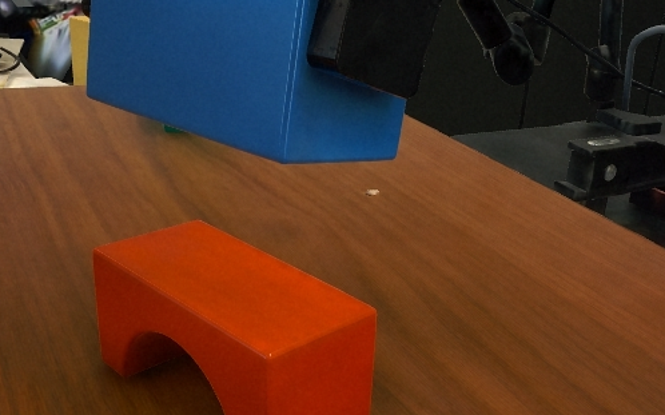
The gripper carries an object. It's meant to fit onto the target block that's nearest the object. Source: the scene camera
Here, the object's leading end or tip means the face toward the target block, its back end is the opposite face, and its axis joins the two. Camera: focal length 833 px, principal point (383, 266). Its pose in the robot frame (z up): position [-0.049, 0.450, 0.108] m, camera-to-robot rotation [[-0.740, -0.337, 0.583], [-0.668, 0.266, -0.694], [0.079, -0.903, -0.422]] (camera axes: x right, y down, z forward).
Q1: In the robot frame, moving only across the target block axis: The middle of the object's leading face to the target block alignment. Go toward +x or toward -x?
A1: +x
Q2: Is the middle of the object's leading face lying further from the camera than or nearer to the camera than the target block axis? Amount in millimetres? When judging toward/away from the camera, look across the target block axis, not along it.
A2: 3.9 mm nearer
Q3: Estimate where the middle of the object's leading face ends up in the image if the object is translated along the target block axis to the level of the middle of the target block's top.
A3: (232, 284)
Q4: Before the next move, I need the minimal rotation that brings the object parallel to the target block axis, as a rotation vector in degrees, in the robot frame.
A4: [-9, -2, 0]
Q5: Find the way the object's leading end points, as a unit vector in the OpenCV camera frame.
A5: [-0.15, 0.95, 0.29]
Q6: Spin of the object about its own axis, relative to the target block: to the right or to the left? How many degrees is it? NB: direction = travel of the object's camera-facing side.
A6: 1 deg left
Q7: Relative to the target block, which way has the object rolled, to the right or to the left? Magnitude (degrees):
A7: 1 deg left
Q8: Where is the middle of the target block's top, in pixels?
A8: (228, 276)
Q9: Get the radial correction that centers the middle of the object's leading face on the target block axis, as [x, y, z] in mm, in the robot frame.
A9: [3.5, -1.8, 0.0]
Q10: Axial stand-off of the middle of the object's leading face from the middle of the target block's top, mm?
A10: 33.1 mm
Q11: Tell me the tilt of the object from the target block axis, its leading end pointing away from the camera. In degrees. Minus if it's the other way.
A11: -7
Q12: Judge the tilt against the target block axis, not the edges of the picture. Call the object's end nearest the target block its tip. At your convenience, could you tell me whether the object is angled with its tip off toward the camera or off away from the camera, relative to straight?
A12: Toward
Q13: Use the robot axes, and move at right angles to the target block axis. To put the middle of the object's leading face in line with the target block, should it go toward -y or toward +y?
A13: -y
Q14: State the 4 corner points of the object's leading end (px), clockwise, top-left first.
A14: (81, 97), (198, 101), (399, 161), (282, 166)
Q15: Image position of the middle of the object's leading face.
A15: (233, 128)
